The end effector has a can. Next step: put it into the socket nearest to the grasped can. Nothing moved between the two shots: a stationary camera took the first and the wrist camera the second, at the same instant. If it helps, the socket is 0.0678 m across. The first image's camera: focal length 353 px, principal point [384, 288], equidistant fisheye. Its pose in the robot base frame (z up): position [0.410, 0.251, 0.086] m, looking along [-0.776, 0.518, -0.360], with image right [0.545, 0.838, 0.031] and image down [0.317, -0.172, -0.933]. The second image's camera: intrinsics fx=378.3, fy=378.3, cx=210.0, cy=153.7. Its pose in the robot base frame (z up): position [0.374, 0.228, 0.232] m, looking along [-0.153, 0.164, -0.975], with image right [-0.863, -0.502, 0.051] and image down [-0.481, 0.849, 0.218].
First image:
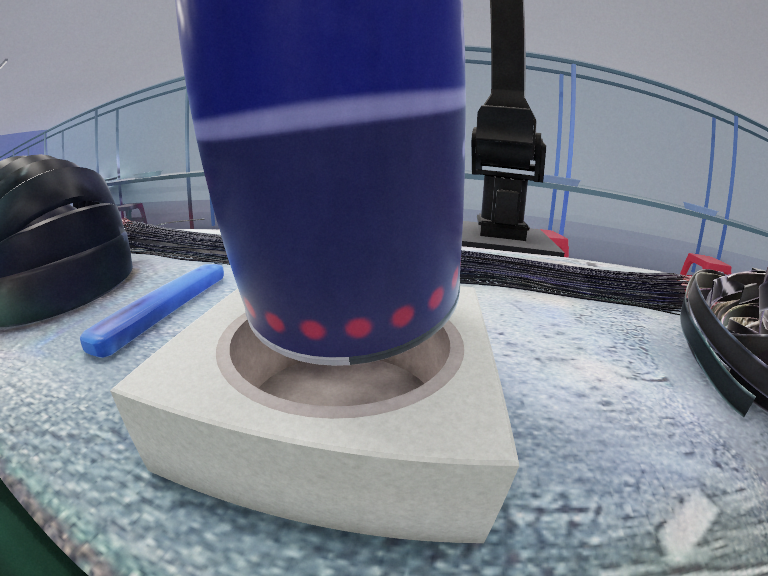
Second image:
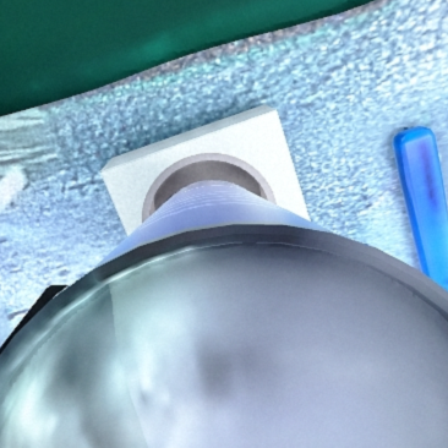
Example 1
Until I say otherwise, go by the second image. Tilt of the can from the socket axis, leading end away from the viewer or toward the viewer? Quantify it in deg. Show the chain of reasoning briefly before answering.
Leading end at [212, 243]
50 mm back along its center line: [216, 267]
If it were straight, that would be at [219, 298]
The difference has a component of 28.8 px toward the viewer
At about 2.24 px/mm, that's 28.8 / 2.24 = 12.9 mm
Its tail end leans asin(12.9 / 50) = 15° that way, so its leading end points away from the viewer
Final answer: 15° away

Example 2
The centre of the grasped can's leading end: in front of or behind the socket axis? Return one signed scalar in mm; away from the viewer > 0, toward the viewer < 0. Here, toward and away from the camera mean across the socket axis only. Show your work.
The second image: leading end at [212, 243], socket at [210, 219]
The first image: leading end at [351, 287], socket at [339, 334]
Let g be the gap along the axis, d the offset away from the second image's camera, and s the offset to the right in the second image
s ≈ -0.3 mm
In the second image it looks 12.6 mm out along the axis: 0.38 g + 0.92 d = 12.6
In the first image it looks 14.7 mm out along the axis: 0.88 g + 0.43 d + 0.22 s = 14.7
Solving: g = 12.6 mm, d = 8.5 mm
Final answer: 8.5
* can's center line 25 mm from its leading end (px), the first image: [341, 213]
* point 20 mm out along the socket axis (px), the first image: [338, 273]
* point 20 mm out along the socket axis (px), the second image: [212, 234]
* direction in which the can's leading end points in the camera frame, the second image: [-0.02, 0.04, 1.00]
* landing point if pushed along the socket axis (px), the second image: [211, 233]
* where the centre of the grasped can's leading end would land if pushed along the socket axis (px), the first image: [351, 323]

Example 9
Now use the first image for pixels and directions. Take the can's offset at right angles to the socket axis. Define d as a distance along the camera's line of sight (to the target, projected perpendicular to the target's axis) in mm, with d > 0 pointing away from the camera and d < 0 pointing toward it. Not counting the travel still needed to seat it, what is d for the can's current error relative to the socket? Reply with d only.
7.3
